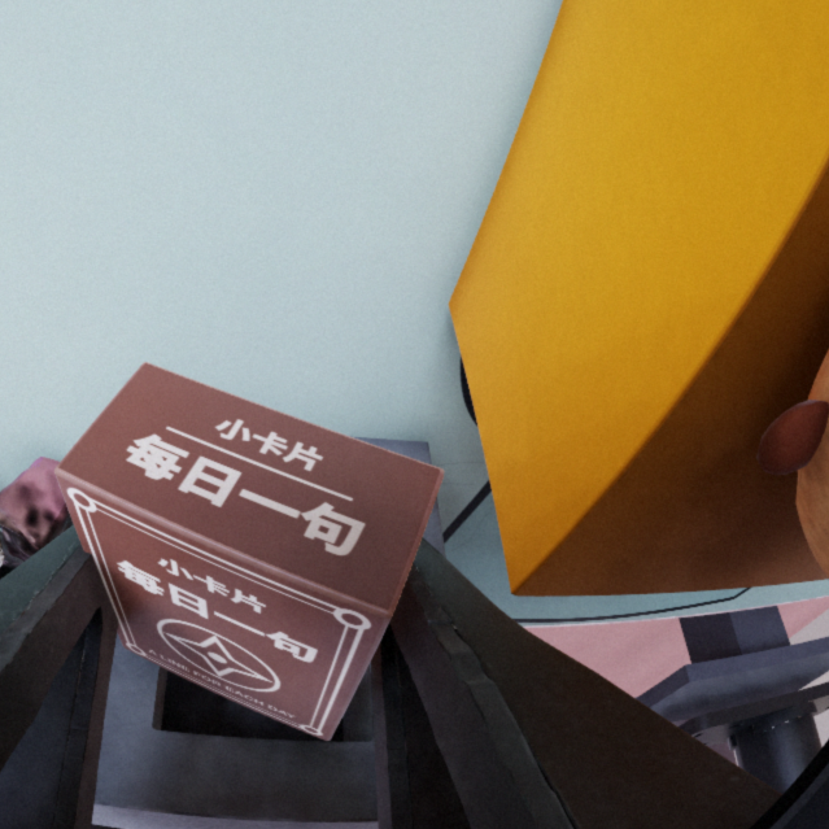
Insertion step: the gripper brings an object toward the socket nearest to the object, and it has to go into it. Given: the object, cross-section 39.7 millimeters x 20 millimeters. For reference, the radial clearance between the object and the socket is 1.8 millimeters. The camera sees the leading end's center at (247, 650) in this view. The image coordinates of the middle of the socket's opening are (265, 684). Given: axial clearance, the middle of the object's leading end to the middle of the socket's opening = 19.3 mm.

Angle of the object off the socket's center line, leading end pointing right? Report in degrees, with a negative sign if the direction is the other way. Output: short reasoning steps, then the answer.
Leading end at (247, 650)
50 mm back along its center line: (249, 497)
If it were straight, that would be at (280, 493)
The difference has a component of 28.5 px left
At about 8.68 px/mm, that's 28.5 / 8.68 = 3.3 mm
Its tail end leans asin(3.3 / 50) = 4° that way, so its leading end points right
Answer: 4

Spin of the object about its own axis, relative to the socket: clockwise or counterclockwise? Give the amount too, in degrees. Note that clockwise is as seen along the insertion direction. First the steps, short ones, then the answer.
Across its leading end, its midline runs from (149, 604) to (351, 693)
Matched to the socket, that would run from (135, 641) to (359, 652)
So it's rolled about 23° clockwise
Answer: 23° clockwise

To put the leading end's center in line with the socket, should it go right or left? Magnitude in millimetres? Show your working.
Leading end at (247, 650), socket at (265, 684)
Gap along the axis ≈ 19.3 mm
Pushed straight in, it lands at (239, 683)
Its miss has a component of 25.4 px left
Scale that way ≈ 4.98 px/mm
Offset = 25.4 / 4.98 = 5.1 mm
Answer: 5.1 mm right

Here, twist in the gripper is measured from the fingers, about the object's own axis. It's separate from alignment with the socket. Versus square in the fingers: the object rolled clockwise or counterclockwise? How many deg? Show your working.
Across its leading end, its midline runs from (149, 604) to (351, 693)
Square in the fingers, that would run from (135, 642) to (359, 651)
So it's rolled about 24° clockwise
Answer: 24° clockwise

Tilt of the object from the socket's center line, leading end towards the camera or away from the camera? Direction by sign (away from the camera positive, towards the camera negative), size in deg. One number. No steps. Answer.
2

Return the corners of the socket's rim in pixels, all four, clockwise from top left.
(164, 623), (368, 637), (372, 741), (151, 729)
